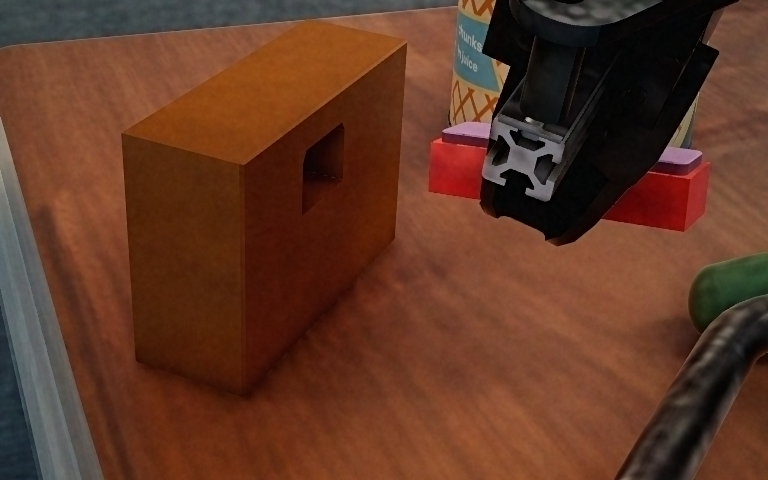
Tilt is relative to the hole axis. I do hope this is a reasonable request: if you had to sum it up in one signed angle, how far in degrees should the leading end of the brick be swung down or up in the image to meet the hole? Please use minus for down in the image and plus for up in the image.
+5°
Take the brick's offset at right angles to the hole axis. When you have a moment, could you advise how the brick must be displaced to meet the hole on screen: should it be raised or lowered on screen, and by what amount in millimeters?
Lowered, 7.9 mm
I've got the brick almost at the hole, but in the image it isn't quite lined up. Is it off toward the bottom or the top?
top
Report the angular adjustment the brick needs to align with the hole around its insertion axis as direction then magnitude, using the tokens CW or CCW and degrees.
CCW 13
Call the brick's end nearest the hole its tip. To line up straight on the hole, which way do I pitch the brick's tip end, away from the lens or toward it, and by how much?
Toward the lens, 5°
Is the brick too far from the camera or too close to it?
Too far from the camera, by 10.1 mm.
